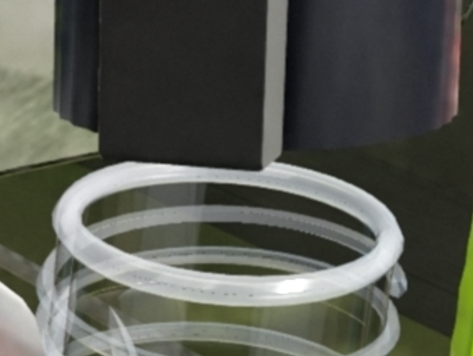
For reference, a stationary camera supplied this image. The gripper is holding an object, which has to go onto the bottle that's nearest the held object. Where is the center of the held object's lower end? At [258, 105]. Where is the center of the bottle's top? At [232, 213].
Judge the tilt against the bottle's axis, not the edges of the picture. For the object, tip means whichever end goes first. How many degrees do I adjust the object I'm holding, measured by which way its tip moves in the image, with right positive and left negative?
-5°
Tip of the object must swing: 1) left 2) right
1
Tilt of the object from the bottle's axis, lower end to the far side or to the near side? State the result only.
near side
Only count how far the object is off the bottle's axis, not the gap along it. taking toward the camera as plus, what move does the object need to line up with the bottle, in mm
+11 mm
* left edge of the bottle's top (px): [55, 197]
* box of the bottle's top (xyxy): [54, 154, 402, 281]
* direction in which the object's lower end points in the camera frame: [-0.05, 0.99, 0.13]
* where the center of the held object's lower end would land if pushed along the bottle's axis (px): [250, 174]
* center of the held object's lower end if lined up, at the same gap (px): [241, 140]
